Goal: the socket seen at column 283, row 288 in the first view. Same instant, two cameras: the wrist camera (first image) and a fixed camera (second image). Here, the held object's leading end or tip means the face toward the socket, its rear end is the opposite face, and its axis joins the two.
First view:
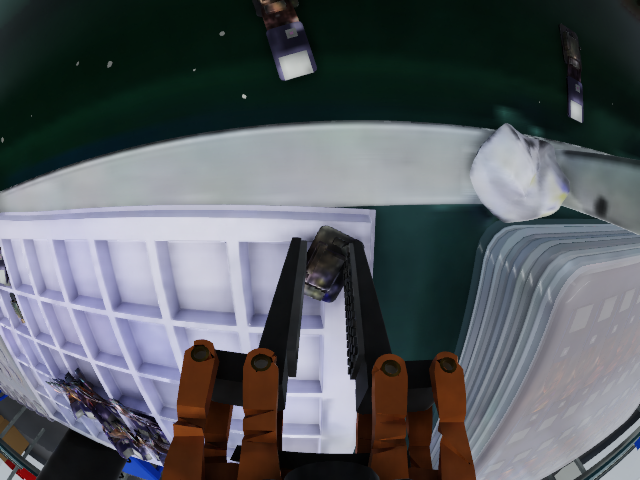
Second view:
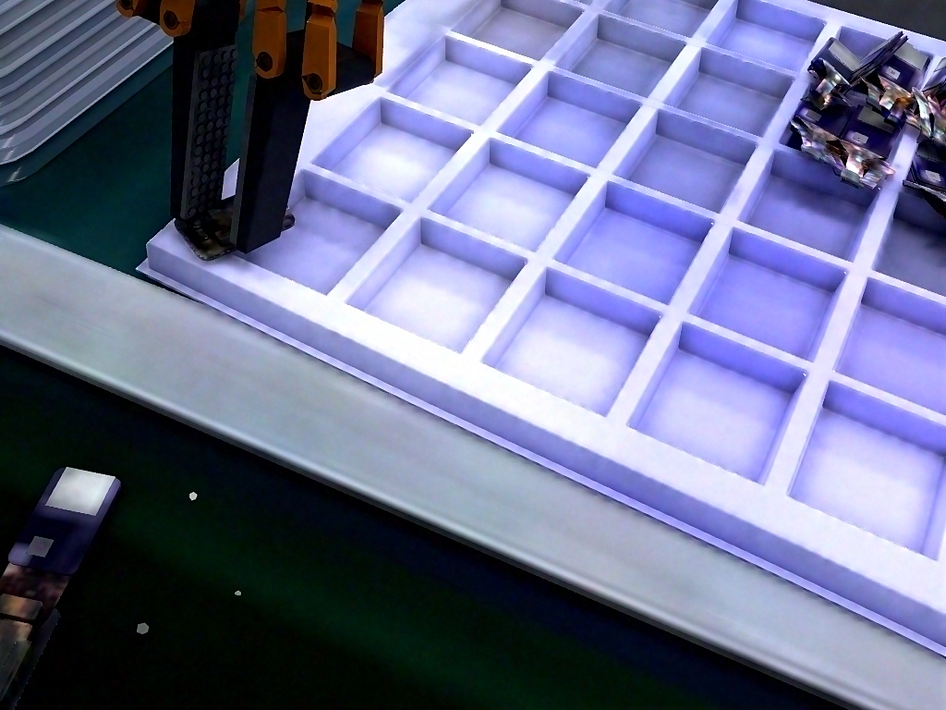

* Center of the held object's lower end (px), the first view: (327, 265)
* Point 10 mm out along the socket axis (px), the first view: (281, 296)
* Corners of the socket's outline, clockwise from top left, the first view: (238, 241), (326, 242), (324, 328), (247, 326)
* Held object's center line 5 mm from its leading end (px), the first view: (328, 269)
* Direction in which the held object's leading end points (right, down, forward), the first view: [0.00, -0.28, 0.96]
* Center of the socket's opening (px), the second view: (313, 227)
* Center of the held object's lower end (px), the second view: (235, 223)
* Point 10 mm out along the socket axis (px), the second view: (312, 207)
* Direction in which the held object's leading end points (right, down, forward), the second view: [-0.07, 0.65, 0.76]
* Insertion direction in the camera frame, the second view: [-0.07, 0.67, 0.74]
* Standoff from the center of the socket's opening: 2.1 mm
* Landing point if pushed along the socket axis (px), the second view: (235, 227)
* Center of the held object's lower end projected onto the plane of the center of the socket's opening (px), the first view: (327, 264)
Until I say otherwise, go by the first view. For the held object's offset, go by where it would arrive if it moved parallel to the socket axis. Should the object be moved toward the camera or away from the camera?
away from the camera
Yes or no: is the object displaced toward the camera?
Yes
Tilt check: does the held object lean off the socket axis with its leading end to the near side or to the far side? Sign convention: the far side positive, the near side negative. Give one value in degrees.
+1
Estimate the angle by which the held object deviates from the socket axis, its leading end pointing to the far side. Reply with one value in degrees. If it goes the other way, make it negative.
+1
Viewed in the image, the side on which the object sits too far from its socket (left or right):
Right
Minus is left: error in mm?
23.3 mm
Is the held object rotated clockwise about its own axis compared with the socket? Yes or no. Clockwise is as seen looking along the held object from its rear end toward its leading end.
Yes
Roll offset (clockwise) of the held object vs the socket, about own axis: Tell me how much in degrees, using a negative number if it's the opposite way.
+26
